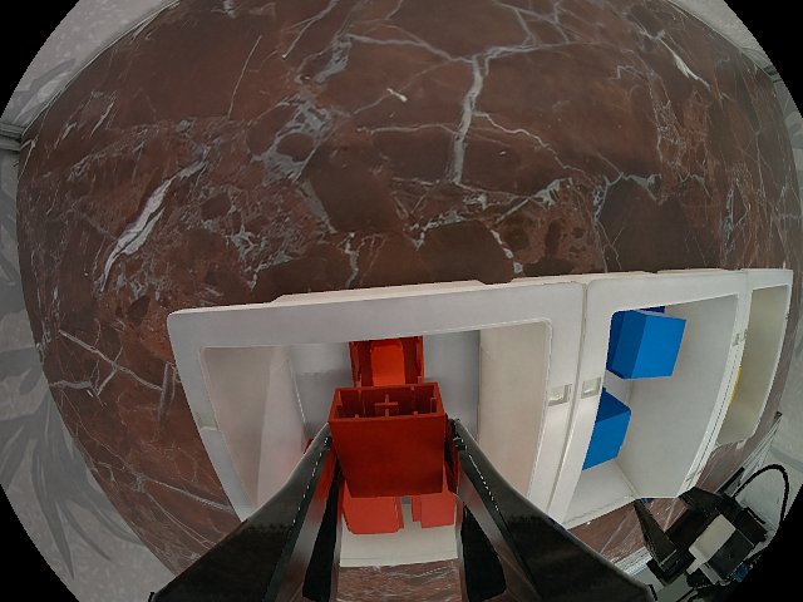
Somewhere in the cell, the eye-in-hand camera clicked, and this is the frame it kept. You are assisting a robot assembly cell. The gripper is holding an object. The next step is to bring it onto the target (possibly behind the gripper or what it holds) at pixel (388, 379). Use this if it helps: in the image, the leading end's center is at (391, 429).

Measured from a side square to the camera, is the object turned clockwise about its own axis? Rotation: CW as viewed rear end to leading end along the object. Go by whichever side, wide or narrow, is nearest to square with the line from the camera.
no
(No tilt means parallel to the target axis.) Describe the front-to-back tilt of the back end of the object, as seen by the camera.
Leaning away from the camera
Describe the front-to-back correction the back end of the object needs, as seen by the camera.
Leaning toward the camera
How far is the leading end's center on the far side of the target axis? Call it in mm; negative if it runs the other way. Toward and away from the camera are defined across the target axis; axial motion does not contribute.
2.7
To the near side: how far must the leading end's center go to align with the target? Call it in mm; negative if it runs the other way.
2.7
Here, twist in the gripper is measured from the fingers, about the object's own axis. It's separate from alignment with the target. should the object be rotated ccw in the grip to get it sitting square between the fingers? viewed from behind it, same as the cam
no
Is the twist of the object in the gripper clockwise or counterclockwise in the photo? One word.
counterclockwise
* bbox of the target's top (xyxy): [346, 325, 426, 426]
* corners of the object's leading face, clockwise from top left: (335, 387), (437, 381), (437, 460), (354, 464)
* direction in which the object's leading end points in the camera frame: [-0.04, -0.35, 0.94]
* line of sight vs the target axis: 25°
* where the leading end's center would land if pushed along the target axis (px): (389, 385)
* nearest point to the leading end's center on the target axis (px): (390, 422)
